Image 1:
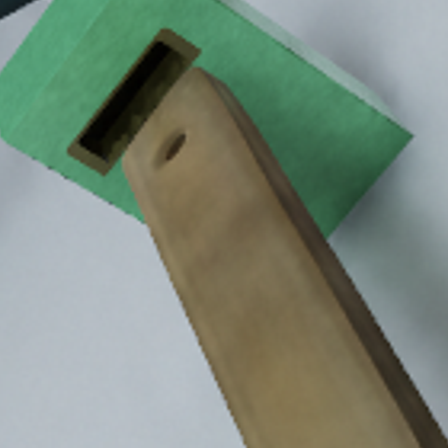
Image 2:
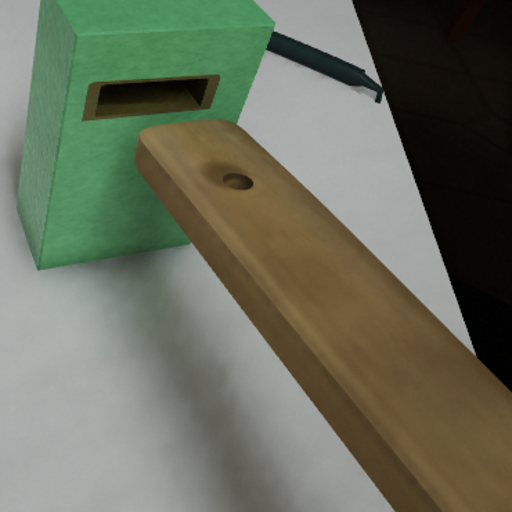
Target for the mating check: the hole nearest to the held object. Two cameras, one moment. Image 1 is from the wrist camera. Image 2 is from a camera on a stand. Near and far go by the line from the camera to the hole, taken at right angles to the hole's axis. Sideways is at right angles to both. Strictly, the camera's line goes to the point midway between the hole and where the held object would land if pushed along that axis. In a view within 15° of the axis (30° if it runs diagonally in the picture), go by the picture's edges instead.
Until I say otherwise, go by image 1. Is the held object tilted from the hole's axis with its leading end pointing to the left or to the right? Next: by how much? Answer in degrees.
right, 1 deg
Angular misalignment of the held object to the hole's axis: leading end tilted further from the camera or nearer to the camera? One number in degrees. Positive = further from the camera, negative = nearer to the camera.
7
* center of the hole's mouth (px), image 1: (132, 102)
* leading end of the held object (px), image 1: (167, 117)
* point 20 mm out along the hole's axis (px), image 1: (157, 145)
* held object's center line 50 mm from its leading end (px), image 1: (219, 215)
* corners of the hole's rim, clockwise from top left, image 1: (156, 37), (189, 60), (110, 163), (76, 143)
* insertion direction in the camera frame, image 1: [-0.23, -0.49, 0.84]
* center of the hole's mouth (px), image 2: (153, 96)
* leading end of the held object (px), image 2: (178, 133)
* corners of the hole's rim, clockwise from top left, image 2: (101, 85), (210, 76), (200, 106), (94, 116)
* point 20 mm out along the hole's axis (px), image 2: (191, 155)
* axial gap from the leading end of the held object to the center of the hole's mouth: 9.0 mm
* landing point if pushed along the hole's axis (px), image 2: (162, 108)
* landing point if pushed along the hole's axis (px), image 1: (156, 98)
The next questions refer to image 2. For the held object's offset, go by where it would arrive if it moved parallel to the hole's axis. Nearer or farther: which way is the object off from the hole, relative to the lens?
Farther
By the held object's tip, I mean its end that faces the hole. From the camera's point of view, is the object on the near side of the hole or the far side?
The far side.
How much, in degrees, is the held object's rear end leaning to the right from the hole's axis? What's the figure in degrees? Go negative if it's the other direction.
6
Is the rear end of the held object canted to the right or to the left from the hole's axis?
right
